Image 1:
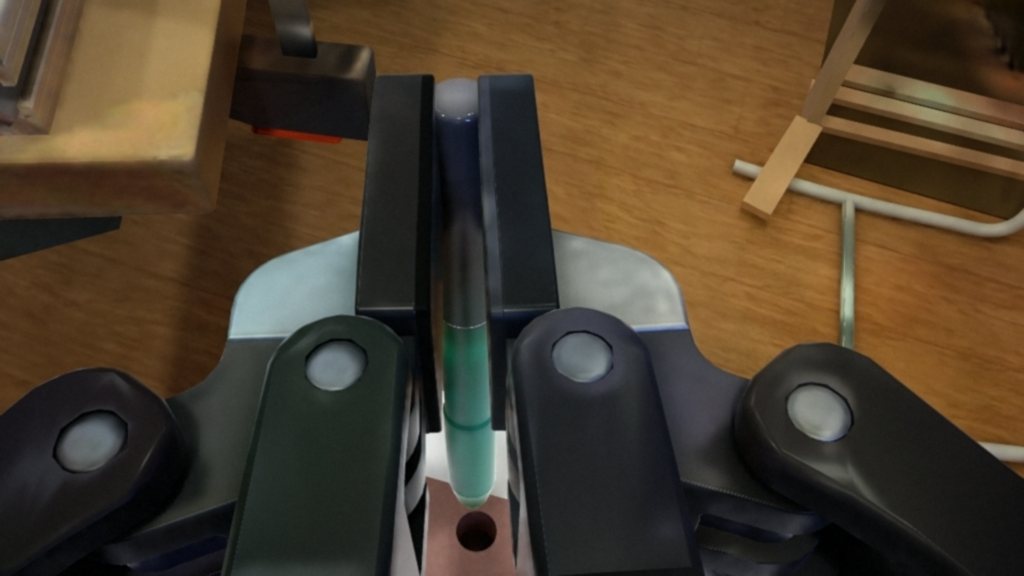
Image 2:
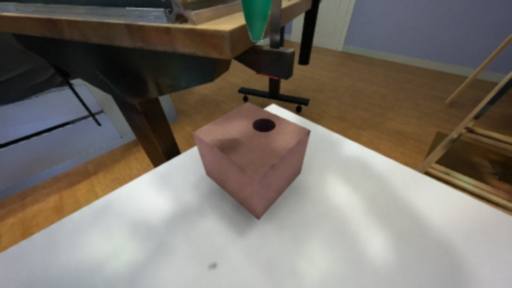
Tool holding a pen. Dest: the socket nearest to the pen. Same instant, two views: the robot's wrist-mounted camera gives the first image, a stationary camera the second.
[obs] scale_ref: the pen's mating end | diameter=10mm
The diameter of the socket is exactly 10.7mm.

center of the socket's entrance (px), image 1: (476, 531)
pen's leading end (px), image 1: (473, 503)
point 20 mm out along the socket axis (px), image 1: (477, 507)
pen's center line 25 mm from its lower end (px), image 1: (471, 450)
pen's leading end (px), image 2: (256, 41)
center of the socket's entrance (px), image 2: (264, 125)
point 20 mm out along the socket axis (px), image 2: (264, 82)
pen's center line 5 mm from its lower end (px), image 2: (256, 22)
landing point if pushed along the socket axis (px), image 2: (257, 128)
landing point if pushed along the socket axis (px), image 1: (471, 545)

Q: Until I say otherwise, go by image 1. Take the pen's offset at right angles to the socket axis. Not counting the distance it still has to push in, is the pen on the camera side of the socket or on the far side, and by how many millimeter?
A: On the camera side, 3.9 mm.

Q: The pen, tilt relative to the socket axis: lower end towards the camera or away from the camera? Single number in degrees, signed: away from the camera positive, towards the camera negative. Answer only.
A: -6

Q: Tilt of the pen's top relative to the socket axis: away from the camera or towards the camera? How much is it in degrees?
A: 6 degrees away

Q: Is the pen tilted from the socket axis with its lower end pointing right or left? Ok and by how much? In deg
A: 2 degrees right

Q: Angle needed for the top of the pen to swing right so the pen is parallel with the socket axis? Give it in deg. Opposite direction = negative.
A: 2

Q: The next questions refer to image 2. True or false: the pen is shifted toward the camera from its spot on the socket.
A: True

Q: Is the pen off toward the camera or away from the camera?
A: toward the camera
